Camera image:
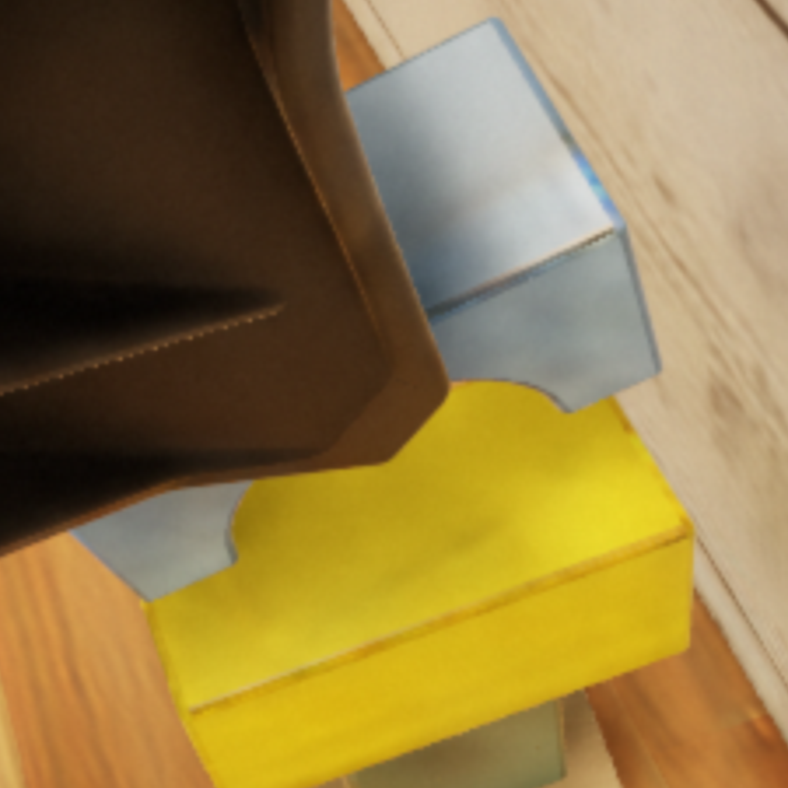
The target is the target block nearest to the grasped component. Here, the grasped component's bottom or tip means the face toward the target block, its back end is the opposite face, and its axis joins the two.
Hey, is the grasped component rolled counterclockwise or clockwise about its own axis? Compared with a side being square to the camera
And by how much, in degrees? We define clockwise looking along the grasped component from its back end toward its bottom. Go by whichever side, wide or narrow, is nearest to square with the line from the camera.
Clockwise, 6°
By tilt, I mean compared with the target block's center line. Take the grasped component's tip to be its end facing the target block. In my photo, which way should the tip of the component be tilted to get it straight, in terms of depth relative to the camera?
Toward the camera
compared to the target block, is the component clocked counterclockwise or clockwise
clockwise
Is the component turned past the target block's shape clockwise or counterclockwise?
clockwise
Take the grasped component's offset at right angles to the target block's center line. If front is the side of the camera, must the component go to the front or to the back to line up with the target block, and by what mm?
To the front, 10.1 mm.
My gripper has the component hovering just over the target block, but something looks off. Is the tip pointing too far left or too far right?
Too far right.
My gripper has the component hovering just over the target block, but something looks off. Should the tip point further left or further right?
Further left.
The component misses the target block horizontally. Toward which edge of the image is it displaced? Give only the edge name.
left
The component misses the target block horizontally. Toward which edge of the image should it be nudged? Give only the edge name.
right
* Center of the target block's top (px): (387, 520)
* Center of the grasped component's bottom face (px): (349, 387)
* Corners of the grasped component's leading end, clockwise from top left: (80, 398), (549, 171), (669, 375), (145, 609)
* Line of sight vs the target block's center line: 31°
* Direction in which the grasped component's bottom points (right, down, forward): [0.42, 0.46, 0.78]
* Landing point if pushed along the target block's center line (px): (364, 449)
